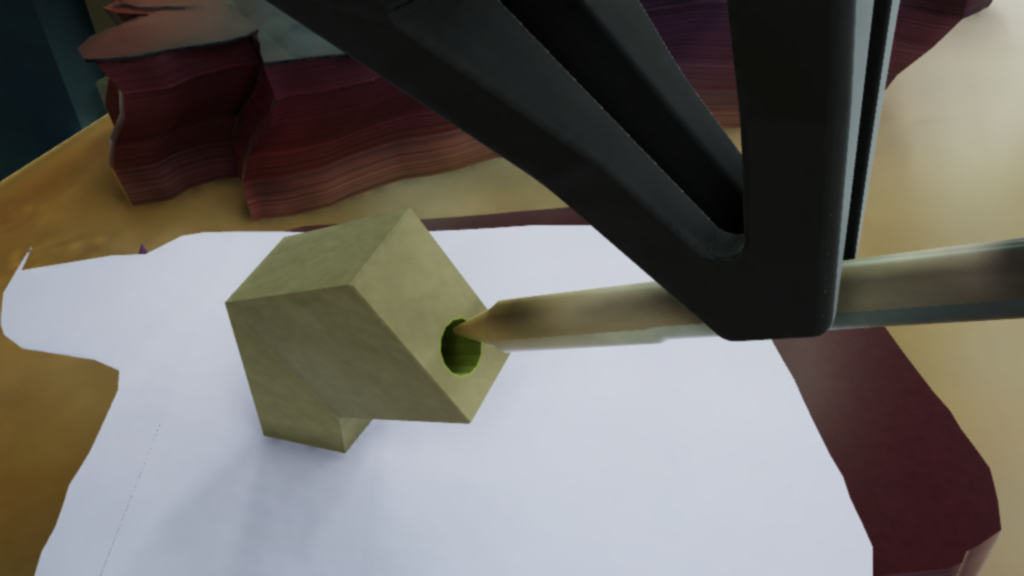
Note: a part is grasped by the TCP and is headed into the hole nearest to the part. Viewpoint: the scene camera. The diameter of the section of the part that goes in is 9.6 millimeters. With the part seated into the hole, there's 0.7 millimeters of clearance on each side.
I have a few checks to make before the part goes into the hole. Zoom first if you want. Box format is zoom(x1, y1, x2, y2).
zoom(380, 240, 600, 460)
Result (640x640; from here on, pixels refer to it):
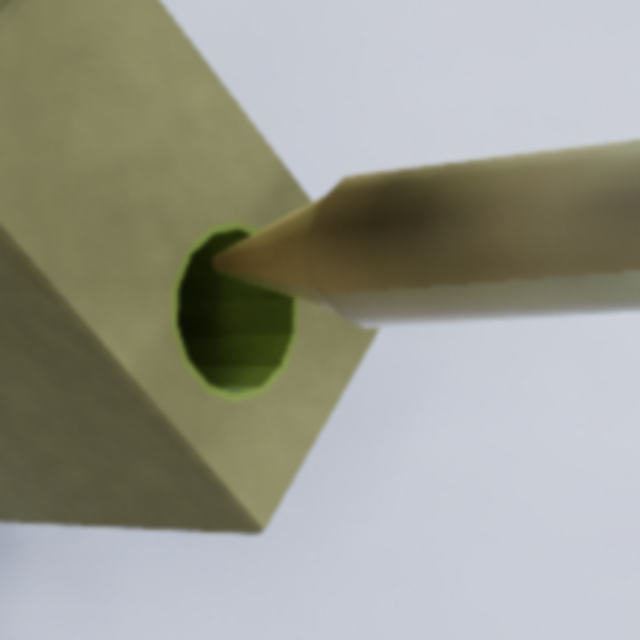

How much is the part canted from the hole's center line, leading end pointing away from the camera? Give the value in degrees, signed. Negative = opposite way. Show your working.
Leading end at (218, 263)
20 mm back along its center line: (448, 242)
If it were straight, that would be at (452, 247)
The difference has a component of 2.7 px closer to the camera
At about 10.73 px/mm, that's 2.7 / 10.73 = 0.3 mm
Its rear end leans asin(0.3 / 20) = 1° that way, so its leading end points farther from the camera
So: 1

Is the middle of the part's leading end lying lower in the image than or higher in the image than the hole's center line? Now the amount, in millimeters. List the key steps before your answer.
Leading end at (218, 263), hole at (237, 311)
Gap along the axis ≈ 0.7 mm
Pushed straight in, it lands at (211, 264)
Its miss has a component of 48.5 px up in the image
Scale that way ≈ 15.11 px/mm
Offset = 48.5 / 15.11 = 3.2 mm
So: 3.2 mm higher

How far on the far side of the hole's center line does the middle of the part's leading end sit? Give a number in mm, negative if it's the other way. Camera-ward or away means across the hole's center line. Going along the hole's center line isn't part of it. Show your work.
Leading end at (218, 263), hole at (237, 311)
Gap along the axis ≈ 0.7 mm
Pushed straight in, it lands at (211, 264)
Its miss has a component of 23.6 px closer to the camera
Scale that way ≈ 10.84 px/mm
Offset = 23.6 / 10.84 = 2.2 mm
So: -2.2
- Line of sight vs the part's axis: 43°
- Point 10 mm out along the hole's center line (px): (347, 306)
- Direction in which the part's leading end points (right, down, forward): [-0.74, 0.10, 0.67]
